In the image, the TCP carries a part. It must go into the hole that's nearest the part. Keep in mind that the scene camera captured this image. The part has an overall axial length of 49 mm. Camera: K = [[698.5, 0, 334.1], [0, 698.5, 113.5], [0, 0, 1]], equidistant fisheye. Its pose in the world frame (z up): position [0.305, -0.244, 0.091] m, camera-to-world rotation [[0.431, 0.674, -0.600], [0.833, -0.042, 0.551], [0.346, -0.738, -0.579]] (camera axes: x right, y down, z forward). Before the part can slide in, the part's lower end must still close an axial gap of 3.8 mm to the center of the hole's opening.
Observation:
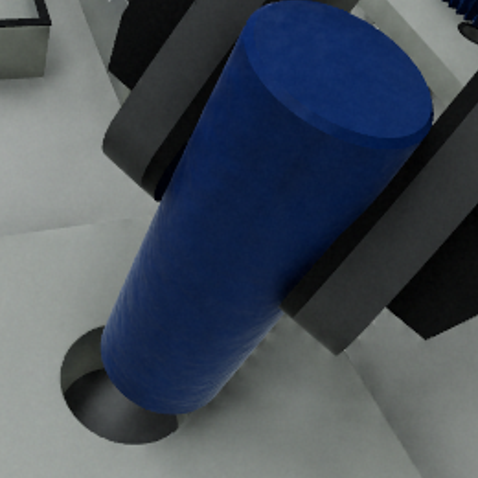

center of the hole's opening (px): (128, 381)
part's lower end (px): (163, 356)
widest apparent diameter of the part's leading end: 130 px
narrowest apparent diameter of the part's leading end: 109 px
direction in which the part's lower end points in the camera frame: [-0.45, 0.68, 0.58]
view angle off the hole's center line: 28°
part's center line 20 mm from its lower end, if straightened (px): (196, 260)
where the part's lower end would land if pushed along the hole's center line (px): (158, 370)
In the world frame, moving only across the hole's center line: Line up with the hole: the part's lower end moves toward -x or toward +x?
+x
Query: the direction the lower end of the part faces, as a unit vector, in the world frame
[-0.08, -0.08, -0.99]
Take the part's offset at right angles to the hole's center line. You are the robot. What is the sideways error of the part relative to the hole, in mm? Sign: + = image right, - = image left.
+3.2 mm
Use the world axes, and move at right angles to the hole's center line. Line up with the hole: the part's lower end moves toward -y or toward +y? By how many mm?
4.2 mm -y
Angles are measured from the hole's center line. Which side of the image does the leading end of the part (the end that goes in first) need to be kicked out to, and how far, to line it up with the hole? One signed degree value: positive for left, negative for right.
-6°
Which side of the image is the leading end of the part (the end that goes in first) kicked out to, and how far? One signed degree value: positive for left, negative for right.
6°
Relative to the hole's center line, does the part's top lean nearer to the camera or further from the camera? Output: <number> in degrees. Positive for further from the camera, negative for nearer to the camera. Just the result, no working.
-1
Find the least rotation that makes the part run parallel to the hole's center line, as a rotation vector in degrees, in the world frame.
[5, -4, 0]
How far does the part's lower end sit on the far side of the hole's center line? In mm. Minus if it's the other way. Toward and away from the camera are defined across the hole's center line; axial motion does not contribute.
2.8
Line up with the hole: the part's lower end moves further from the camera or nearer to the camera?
nearer
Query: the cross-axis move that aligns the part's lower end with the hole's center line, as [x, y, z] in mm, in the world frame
[0.7, -4.2, 0.0]
